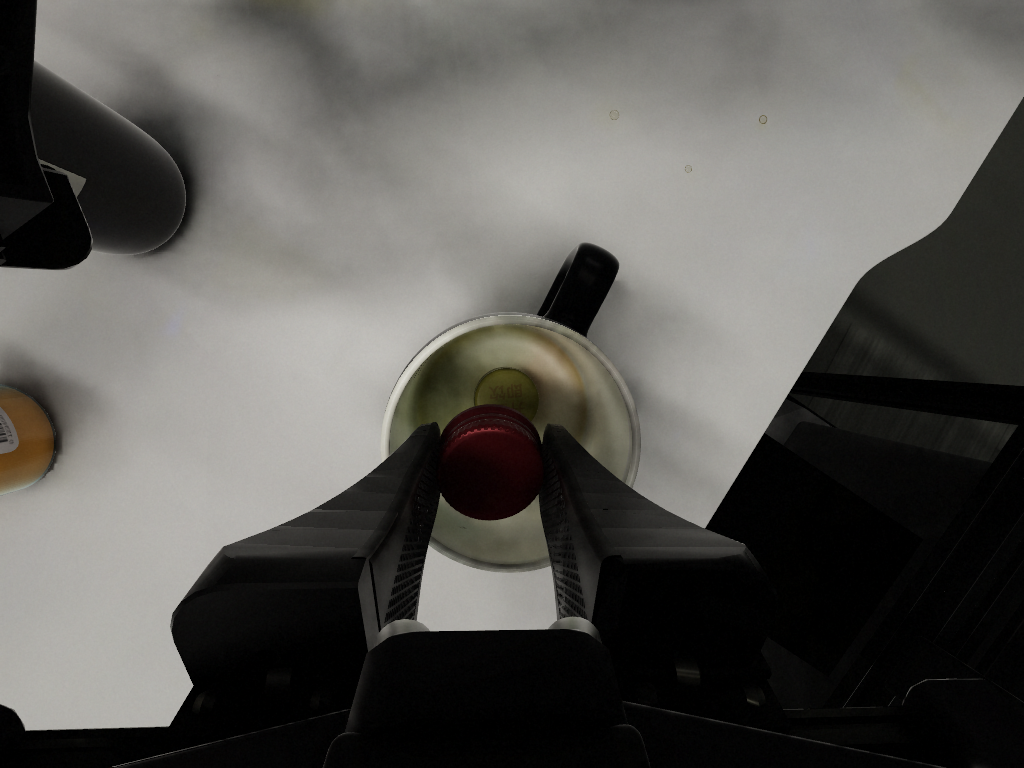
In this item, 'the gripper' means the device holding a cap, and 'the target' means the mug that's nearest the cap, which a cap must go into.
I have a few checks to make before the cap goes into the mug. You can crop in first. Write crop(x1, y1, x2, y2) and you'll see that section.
crop(170, 150, 650, 630)
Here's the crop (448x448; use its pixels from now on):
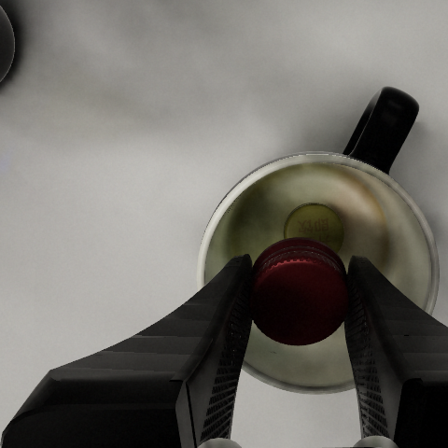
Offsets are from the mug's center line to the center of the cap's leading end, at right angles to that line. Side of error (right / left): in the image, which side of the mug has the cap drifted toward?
Left
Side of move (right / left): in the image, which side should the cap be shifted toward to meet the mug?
Right
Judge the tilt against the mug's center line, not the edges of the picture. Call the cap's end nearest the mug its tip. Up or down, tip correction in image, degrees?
Down 13.9°
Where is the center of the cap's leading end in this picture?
[298, 282]
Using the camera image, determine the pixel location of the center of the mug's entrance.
[320, 277]
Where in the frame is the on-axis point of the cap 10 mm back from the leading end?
[299, 298]
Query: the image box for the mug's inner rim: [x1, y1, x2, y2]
[204, 161, 433, 388]
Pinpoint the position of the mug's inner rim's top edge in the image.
[320, 161]
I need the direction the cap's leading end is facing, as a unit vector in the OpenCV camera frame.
[-0.06, -0.32, 0.95]
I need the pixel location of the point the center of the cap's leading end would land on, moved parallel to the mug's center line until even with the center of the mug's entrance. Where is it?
[298, 278]
